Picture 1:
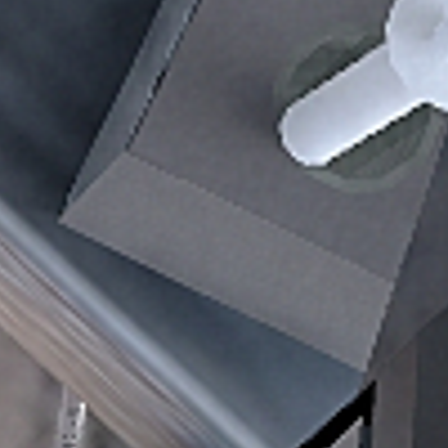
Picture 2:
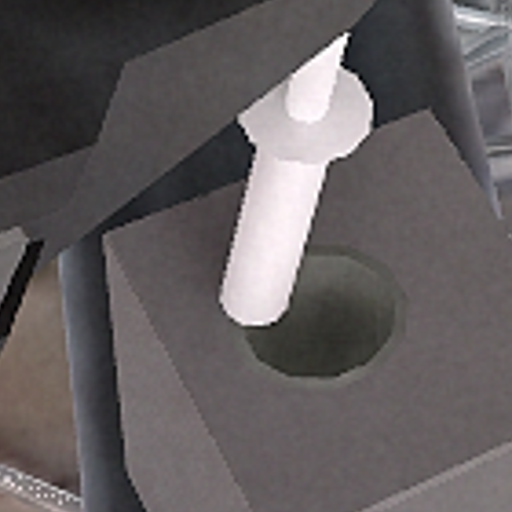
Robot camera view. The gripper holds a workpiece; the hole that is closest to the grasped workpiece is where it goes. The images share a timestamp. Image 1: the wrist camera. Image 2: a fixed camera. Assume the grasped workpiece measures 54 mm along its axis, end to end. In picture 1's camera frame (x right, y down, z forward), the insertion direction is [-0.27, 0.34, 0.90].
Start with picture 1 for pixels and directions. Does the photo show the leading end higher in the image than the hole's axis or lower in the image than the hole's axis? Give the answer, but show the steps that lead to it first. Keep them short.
Leading end at (311, 132), hole at (358, 105)
Gap along the axis ≈ 1.6 mm
Pushed straight in, it lands at (306, 135)
Its miss has a component of 33.3 px toward the bottom of the picture
Scale that way ≈ 13.49 px/mm
Offset = 33.3 / 13.49 = 2.5 mm
=> lower

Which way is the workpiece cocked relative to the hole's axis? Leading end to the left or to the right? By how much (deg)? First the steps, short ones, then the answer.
Leading end at (311, 132)
20 mm back along its center line: (422, 59)
If it were straight, that would be at (382, 77)
The difference has a component of 41.9 px to the right
At about 14.61 px/mm, that's 41.9 / 14.61 = 2.9 mm
Its tail end leans asin(2.9 / 20) = 8° that way, so its leading end points to the left
=> left, 8 degrees
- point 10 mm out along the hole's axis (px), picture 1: (393, 78)
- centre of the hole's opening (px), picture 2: (319, 315)
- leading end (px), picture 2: (254, 297)
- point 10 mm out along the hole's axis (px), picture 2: (318, 237)
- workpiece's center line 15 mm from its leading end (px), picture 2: (284, 183)
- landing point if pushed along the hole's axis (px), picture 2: (254, 309)

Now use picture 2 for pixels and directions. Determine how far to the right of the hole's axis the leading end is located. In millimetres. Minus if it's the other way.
-4.6

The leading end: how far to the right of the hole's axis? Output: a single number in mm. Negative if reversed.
-4.6
